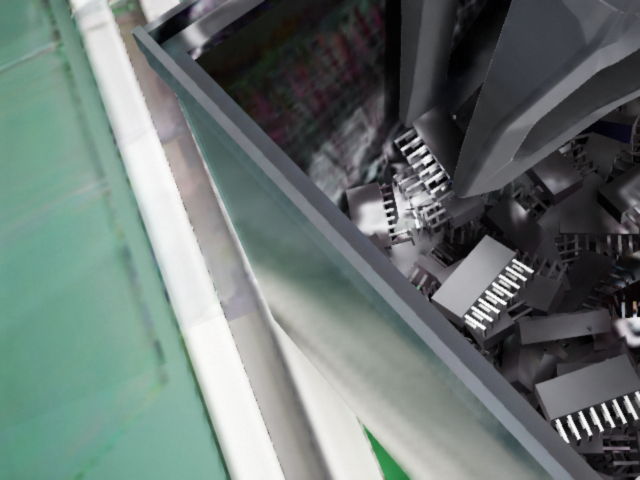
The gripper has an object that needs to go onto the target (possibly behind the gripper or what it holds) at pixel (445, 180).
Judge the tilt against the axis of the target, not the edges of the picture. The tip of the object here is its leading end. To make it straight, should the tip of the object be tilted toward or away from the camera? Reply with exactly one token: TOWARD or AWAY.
TOWARD
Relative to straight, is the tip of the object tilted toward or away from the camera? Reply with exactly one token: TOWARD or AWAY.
AWAY
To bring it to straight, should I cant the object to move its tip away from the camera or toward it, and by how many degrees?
Tip toward the camera, 18°
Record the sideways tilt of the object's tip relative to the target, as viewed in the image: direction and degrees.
Right, 4°
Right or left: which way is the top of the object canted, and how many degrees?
Left, 4 degrees
